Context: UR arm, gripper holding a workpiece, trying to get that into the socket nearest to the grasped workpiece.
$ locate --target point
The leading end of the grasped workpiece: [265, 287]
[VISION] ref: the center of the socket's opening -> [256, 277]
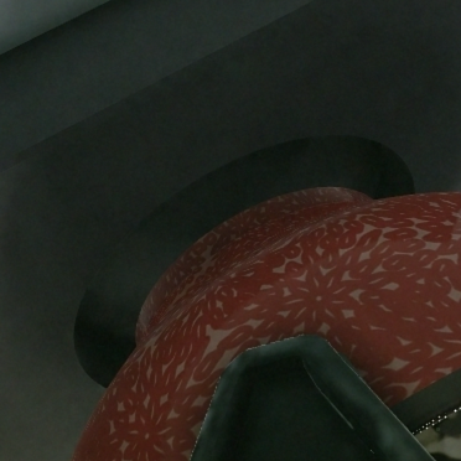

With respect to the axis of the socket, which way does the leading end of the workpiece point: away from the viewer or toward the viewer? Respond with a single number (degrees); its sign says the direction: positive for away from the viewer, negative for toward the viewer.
+0.6
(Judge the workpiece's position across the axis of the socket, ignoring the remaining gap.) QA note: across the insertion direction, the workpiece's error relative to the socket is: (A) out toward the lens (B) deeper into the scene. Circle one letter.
A
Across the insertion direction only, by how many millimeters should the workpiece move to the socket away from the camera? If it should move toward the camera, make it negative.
+4.3 mm
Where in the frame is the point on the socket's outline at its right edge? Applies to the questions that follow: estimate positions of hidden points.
[413, 180]
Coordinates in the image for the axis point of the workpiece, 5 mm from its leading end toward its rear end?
[278, 307]
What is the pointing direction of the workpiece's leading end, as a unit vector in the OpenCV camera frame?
[-0.47, -0.66, 0.58]
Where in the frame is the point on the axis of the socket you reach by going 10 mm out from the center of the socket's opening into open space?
[279, 316]
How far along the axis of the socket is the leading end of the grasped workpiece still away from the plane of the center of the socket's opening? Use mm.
5.5 mm
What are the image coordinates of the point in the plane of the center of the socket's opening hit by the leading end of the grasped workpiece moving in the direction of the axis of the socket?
[252, 266]
